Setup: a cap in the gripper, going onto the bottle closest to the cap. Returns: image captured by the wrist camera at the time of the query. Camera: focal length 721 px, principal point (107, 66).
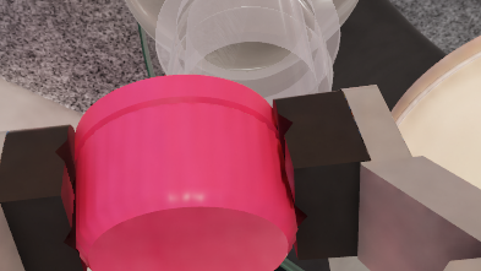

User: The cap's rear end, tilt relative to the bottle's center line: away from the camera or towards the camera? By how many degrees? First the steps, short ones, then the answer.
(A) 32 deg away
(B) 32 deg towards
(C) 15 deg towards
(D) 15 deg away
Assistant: If it were straight, the cap would be seen about 40° from end-on
It's seen about 55° from end-on
Its rear end leans 55 - 40 = 15° away from the camera, so its leading end points towards the camera
Answer: D
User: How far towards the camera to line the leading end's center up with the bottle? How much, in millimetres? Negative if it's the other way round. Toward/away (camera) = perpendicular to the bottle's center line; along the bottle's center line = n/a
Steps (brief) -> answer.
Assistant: Leading end at (175, 139), bottle at (249, 98)
Gap along the axis ≈ 10.0 mm
Pushed straight on, it lands at (178, 100)
Its miss has a component of 2.6 px away from the camera
Scale that way ≈ 4.92 px/mm
Offset = 2.6 / 4.92 = 0.5 mm
Answer: 0.5
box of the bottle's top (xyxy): [170, 30, 331, 157]
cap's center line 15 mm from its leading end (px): (184, 228)
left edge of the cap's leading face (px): (75, 147)
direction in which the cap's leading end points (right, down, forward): [-0.02, -0.76, 0.65]
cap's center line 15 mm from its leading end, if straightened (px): (171, 210)
